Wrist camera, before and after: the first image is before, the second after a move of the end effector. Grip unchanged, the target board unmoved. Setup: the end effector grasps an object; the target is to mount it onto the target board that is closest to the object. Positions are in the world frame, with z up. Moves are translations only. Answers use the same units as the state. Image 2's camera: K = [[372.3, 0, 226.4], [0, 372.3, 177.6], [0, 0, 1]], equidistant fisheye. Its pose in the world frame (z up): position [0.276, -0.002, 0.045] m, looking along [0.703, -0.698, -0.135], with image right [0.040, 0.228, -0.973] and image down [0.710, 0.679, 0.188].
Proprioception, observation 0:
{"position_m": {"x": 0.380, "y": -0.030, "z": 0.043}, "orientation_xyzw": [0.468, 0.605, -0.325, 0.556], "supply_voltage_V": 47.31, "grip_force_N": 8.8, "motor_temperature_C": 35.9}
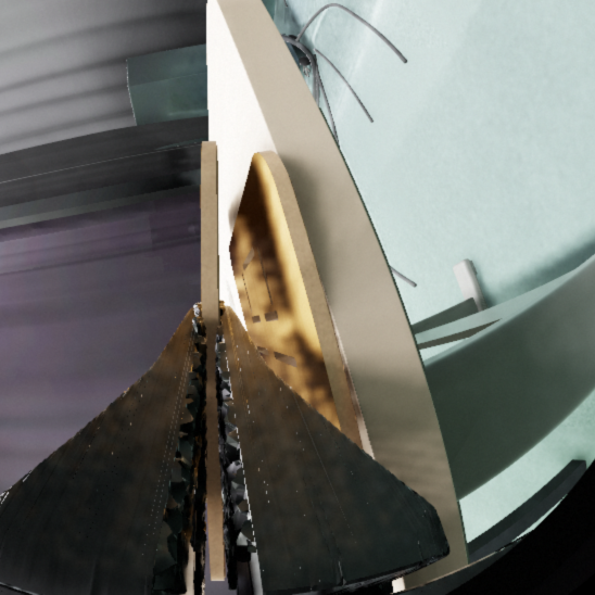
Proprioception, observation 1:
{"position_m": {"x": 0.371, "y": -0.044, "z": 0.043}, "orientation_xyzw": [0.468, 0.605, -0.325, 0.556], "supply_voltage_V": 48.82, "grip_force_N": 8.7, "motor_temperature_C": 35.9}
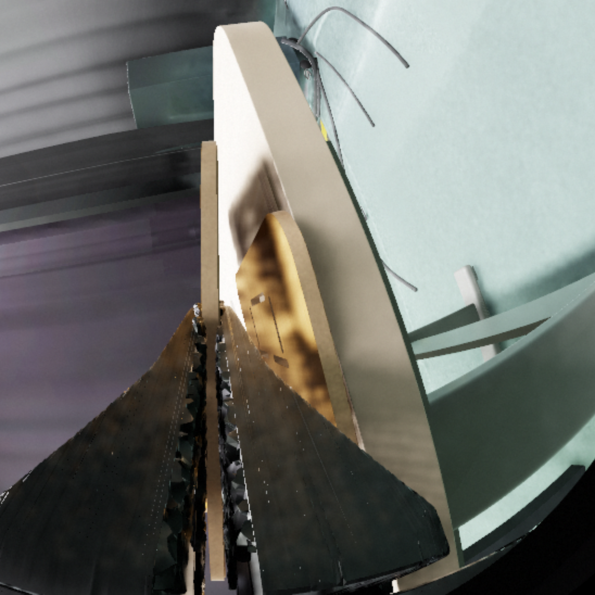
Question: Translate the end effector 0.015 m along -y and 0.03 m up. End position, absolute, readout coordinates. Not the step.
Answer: {"x": 0.371, "y": -0.059, "z": 0.073}
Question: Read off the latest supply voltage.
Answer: 48.82 V
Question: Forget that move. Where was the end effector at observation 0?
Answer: {"x": 0.380, "y": -0.030, "z": 0.043}
